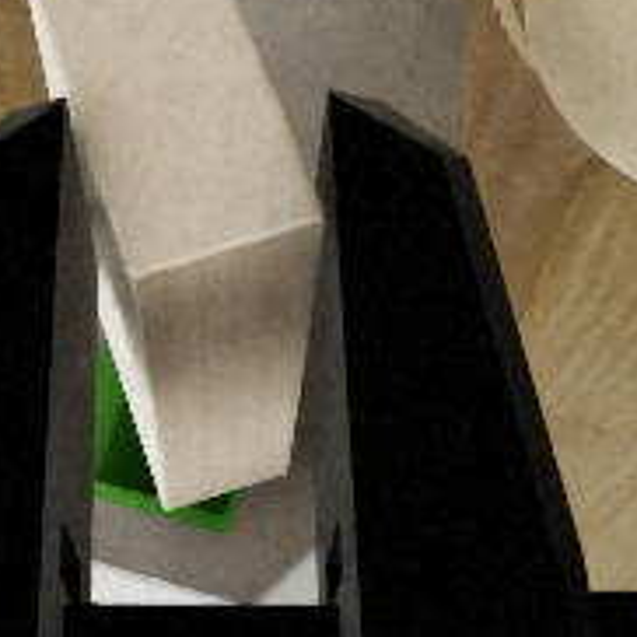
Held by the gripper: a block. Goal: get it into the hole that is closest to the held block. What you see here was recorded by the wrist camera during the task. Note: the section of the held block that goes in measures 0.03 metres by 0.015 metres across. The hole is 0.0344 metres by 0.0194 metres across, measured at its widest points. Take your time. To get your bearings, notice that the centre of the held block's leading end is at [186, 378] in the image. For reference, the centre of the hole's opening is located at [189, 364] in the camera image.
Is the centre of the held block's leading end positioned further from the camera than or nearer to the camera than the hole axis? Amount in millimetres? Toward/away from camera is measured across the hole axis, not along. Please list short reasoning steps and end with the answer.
Leading end at [186, 378], hole at [189, 364]
Gap along the axis ≈ 2.6 mm
Pushed straight in, it lands at [188, 386]
Its miss has a component of 21.4 px nearer to the camera
Scale that way ≈ 7.54 px/mm
Offset = 21.4 / 7.54 = 2.8 mm
Final answer: 2.8 mm nearer
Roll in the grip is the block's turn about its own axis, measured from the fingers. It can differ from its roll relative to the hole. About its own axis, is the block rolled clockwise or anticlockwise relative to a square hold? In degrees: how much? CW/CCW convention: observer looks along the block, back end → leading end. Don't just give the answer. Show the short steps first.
Across its leading end, its midline runs from [126, 396] to [246, 359]
Square in the fingers, that would run from [123, 378] to [250, 377]
So it's rolled about 18° anticlockwise
Final answer: 18 degrees anticlockwise
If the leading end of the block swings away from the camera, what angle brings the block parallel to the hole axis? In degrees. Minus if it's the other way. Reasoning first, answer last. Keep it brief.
Leading end at [186, 378]
50 mm back along its center line: [171, 152]
If it were straight, that would be at [134, 137]
The difference has a component of 22.1 px nearer to the camera
At about 10.0 px/mm, that's 22.1 / 10.0 = 2.2 mm
Its back end leans asin(2.2 / 50) = 3° that way, so its leading end points further from the camera
Final answer: -3
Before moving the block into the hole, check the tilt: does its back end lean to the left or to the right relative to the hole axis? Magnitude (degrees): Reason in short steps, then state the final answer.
Leading end at [186, 378]
50 mm back along its center line: [171, 152]
If it were straight, that would be at [134, 137]
The difference has a component of 32.8 px to the right
At about 12.03 px/mm, that's 32.8 / 12.03 = 2.7 mm
Its back end leans asin(2.7 / 50) = 3° that way, so its leading end points to the left
Final answer: 3 degrees right
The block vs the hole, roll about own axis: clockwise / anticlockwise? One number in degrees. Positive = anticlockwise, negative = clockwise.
35
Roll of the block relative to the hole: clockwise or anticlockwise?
Anticlockwise
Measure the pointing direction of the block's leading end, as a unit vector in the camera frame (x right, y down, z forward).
[0.08, 0.38, 0.92]
